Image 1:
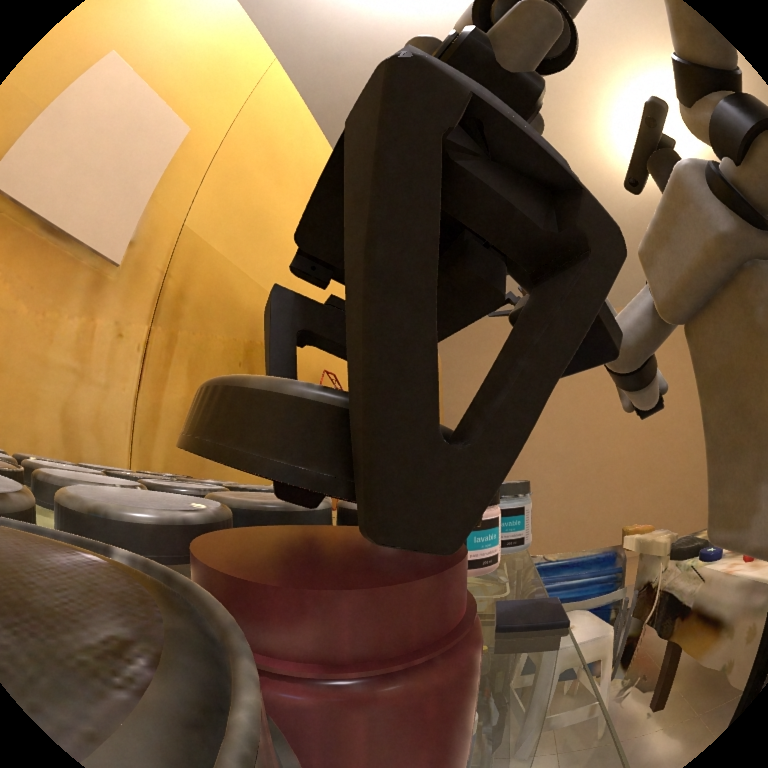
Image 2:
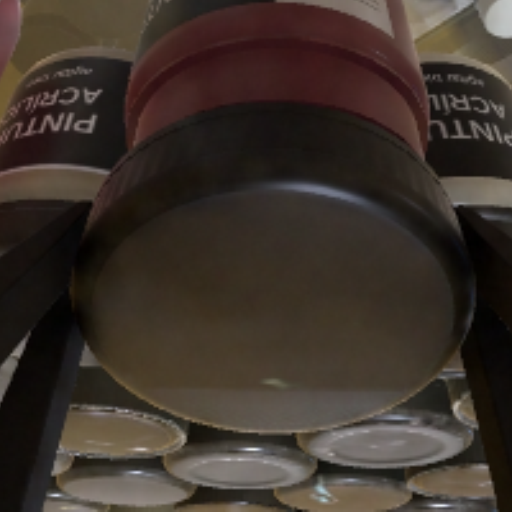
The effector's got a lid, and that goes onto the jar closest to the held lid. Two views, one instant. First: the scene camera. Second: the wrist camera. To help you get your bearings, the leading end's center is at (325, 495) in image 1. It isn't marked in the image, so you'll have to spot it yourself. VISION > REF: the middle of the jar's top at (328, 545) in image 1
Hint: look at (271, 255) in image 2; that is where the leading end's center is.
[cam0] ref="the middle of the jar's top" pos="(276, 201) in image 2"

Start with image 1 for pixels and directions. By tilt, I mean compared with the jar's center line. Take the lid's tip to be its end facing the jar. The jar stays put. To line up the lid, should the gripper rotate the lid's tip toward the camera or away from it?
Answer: Rotate the tip 4° away from the camera.

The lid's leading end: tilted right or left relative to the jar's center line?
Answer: left

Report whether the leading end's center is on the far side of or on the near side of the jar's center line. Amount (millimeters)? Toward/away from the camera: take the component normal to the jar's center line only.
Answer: far side, 0.8 mm

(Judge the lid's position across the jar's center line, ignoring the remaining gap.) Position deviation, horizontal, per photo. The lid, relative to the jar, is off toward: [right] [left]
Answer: Left

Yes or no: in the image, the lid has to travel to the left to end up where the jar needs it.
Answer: No
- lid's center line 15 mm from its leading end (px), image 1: (341, 433)
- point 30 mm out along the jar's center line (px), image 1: (329, 415)
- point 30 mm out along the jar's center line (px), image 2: (277, 357)
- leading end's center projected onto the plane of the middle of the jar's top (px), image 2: (271, 202)
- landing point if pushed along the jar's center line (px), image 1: (325, 544)

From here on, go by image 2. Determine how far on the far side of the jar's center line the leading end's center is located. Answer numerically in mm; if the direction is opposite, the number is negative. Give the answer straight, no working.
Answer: 0.3
